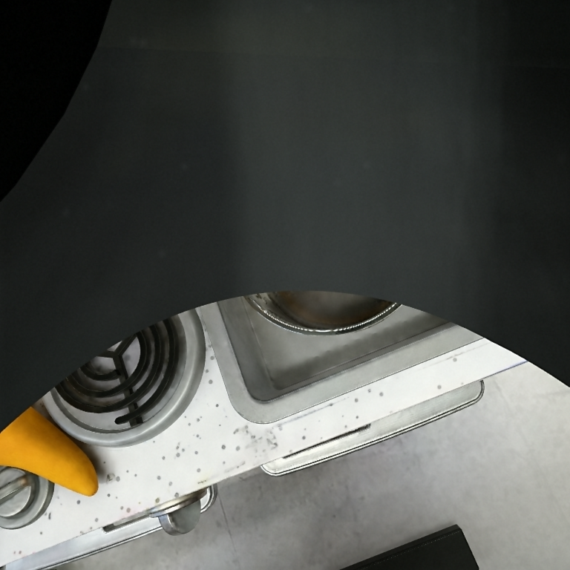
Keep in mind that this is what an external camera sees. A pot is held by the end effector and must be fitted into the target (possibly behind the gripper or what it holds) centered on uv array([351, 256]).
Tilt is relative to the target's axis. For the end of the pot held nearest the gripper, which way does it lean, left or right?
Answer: left

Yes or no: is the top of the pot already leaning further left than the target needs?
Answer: yes

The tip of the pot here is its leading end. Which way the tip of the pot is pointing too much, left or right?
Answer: It points too much to the right.

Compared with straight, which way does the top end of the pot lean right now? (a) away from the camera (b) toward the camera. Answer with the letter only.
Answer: b

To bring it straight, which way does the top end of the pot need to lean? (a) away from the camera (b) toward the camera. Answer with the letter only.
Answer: a

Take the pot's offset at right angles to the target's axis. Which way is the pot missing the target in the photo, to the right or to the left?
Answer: It's missing it to the left.

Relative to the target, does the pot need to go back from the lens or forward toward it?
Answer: Back from the lens, 6.5 mm.

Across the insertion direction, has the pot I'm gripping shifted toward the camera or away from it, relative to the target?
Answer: It has shifted toward the camera.

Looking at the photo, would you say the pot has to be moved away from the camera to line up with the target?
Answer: Yes
